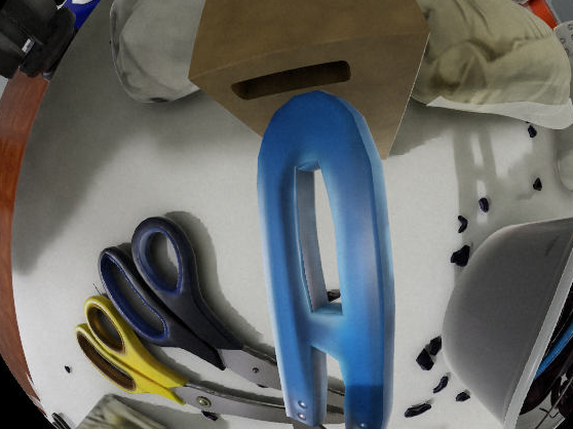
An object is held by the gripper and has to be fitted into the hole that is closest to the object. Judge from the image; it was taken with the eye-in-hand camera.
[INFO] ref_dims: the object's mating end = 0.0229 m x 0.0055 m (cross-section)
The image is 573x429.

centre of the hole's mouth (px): (289, 81)
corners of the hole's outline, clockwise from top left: (226, 85), (349, 59), (351, 80), (243, 101)
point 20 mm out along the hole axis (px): (295, 175)
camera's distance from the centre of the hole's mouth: 5.2 cm
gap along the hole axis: 7.4 mm
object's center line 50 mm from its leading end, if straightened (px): (326, 380)
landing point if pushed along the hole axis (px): (302, 63)
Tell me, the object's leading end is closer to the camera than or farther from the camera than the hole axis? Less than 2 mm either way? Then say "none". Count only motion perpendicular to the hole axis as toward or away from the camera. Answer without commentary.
closer
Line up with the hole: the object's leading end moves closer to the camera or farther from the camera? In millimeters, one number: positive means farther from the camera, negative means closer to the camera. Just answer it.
5.9
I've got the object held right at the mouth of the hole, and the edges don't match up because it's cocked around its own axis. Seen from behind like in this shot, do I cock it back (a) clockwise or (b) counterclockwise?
a
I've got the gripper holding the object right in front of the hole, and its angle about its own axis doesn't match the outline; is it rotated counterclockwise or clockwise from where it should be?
It's rotated 24° counterclockwise from where it should be.
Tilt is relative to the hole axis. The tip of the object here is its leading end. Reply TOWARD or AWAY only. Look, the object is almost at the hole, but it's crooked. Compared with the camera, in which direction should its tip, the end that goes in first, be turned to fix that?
AWAY
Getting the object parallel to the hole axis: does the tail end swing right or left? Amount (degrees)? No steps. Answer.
left, 1°
